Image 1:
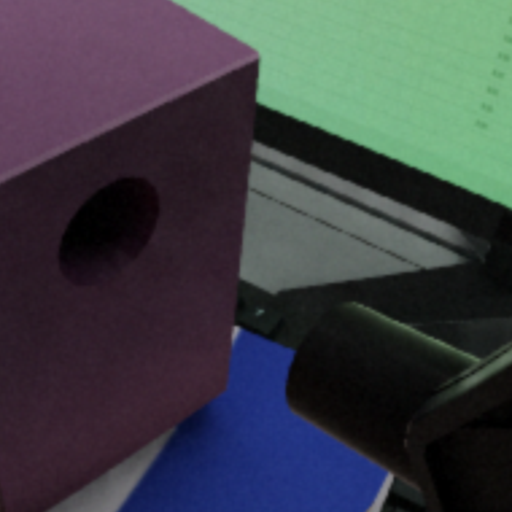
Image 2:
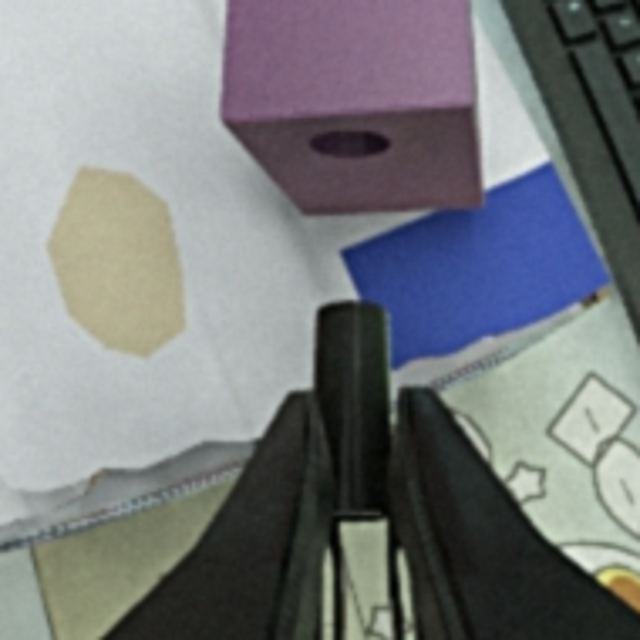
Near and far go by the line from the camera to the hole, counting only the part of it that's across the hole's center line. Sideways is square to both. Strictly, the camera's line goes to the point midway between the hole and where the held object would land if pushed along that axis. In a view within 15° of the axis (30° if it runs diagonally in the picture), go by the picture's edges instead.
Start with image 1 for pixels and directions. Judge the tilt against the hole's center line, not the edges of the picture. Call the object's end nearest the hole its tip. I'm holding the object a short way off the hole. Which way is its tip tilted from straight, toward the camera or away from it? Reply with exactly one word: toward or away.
away

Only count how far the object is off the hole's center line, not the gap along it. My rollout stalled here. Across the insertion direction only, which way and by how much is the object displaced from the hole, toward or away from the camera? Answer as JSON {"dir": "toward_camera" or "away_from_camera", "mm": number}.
{"dir": "toward_camera", "mm": 3}

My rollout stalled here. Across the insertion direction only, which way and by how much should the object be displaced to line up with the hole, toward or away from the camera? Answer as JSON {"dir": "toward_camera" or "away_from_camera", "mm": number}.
{"dir": "away_from_camera", "mm": 3}

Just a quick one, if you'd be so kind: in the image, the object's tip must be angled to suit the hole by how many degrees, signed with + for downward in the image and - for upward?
-8°

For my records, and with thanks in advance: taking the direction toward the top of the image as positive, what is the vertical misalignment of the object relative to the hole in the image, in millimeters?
+3 mm

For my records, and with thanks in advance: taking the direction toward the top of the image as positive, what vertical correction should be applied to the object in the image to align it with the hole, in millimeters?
-3 mm
